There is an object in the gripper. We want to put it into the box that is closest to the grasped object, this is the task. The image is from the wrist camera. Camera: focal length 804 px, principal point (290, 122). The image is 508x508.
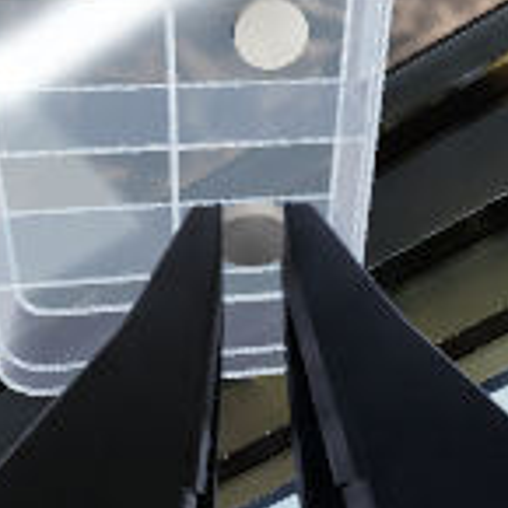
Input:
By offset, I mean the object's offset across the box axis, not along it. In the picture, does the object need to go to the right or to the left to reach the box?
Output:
It needs to go to the right.
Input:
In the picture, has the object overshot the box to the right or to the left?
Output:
It has overshot to the left.
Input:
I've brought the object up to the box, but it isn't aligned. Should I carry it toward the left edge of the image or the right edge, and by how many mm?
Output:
The right edge, 3.8 mm
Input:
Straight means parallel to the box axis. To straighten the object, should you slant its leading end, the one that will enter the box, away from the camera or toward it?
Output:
away
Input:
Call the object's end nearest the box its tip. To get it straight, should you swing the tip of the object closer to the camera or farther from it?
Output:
farther
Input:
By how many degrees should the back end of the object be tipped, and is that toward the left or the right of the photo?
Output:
7°, toward the right.
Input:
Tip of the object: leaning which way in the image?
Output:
Right
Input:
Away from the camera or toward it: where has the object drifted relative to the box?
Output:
Toward it
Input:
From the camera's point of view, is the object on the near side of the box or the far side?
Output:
The near side.
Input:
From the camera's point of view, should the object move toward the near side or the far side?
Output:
Toward the far side.
